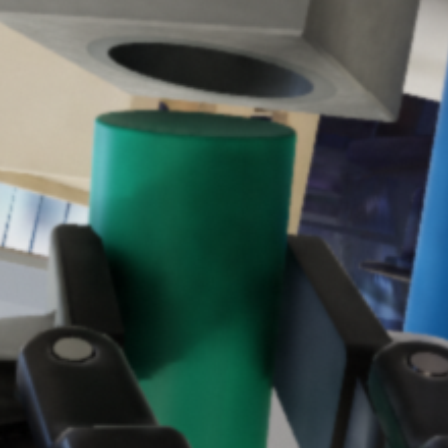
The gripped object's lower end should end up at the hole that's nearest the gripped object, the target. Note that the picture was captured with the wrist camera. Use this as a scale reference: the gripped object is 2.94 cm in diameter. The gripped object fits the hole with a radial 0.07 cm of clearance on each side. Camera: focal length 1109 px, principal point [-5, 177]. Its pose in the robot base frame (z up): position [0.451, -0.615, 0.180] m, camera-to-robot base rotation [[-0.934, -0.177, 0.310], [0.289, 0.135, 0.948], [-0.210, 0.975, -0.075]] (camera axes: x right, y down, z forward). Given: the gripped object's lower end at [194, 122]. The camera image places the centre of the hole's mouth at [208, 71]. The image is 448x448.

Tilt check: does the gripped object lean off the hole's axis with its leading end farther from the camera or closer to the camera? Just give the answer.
Closer
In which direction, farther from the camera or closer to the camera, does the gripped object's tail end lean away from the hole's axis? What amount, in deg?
Farther, 16 degrees
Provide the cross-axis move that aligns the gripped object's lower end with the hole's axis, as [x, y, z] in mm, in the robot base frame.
[-0.2, 2.3, 0.0]
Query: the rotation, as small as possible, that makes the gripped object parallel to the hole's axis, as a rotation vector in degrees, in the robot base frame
[17, 4, 0]
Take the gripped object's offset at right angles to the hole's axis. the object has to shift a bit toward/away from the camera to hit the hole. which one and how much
away, 2.2 mm
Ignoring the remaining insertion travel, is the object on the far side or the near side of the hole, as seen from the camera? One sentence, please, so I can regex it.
It is on the near side.
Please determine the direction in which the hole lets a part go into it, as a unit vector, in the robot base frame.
[0.00, 0.00, -1.00]
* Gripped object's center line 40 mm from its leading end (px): [173, 380]
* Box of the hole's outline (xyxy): [107, 42, 313, 98]
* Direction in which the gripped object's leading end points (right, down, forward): [0.05, -0.98, -0.18]
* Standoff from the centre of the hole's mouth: 8.3 mm
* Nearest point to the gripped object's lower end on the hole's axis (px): [197, 125]
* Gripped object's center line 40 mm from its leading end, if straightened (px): [140, 391]
